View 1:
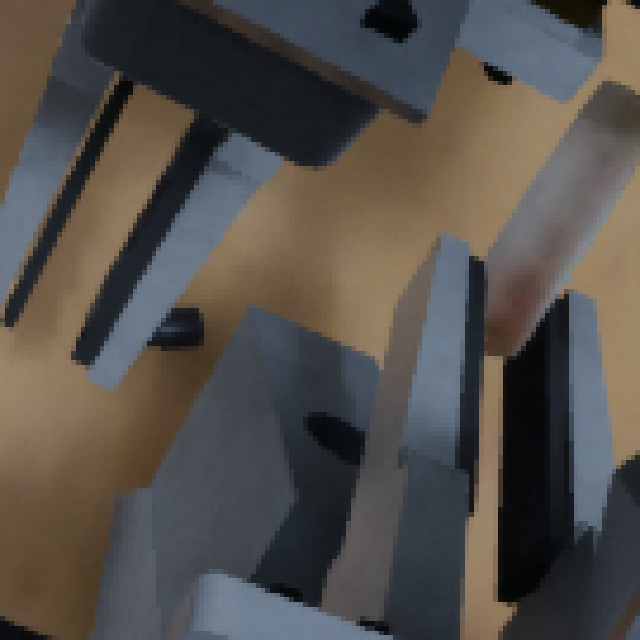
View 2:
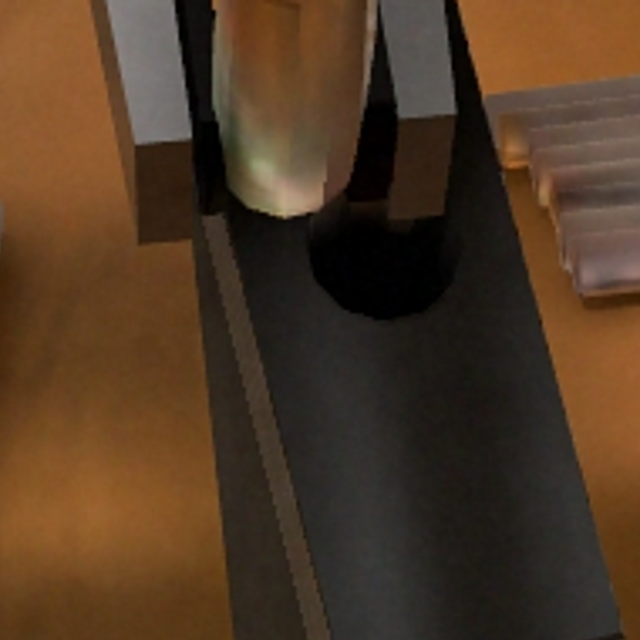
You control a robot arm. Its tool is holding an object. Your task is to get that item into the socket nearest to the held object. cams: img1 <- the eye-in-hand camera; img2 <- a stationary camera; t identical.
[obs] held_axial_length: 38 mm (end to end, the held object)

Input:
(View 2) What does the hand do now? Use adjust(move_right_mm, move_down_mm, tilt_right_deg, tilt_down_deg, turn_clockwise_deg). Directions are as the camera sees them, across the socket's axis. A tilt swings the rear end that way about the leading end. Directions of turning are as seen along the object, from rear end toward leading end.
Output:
adjust(8.4, 1.3, -1, 7, 0)
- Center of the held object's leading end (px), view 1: (482, 338)
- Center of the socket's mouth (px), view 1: (345, 440)
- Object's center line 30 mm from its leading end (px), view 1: (600, 151)
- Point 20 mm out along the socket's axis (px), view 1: (417, 320)
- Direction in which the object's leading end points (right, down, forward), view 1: [-0.51, 0.81, 0.29]
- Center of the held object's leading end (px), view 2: (285, 156)
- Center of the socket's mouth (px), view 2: (384, 242)
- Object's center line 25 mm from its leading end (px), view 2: (296, 15)
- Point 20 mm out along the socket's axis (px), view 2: (397, 182)
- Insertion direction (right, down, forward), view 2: [-0.02, 0.13, 0.99]
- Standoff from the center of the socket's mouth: 22.5 mm
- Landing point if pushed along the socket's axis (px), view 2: (280, 225)
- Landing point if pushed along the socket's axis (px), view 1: (399, 473)
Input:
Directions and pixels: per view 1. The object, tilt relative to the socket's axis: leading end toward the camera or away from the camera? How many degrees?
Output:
Away, 7.2°
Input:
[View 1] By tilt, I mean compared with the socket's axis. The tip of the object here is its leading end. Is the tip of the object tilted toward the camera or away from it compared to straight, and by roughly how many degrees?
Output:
Away from the camera, 7.2°
